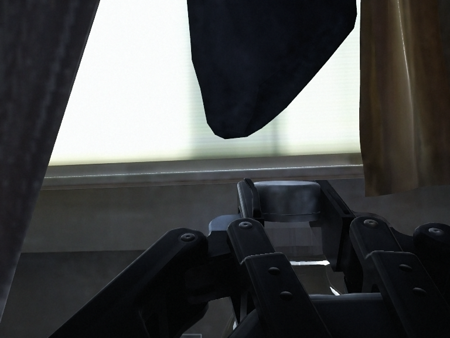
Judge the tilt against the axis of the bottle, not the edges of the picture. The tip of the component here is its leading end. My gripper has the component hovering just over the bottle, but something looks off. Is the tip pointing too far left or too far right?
Too far left.
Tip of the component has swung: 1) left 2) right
1
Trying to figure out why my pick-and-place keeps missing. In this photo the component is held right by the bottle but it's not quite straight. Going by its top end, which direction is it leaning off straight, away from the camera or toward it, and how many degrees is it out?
Toward the camera, 10°
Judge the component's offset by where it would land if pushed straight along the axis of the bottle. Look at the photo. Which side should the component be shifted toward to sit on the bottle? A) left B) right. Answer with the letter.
B
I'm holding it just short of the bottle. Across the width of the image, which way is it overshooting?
To the left.
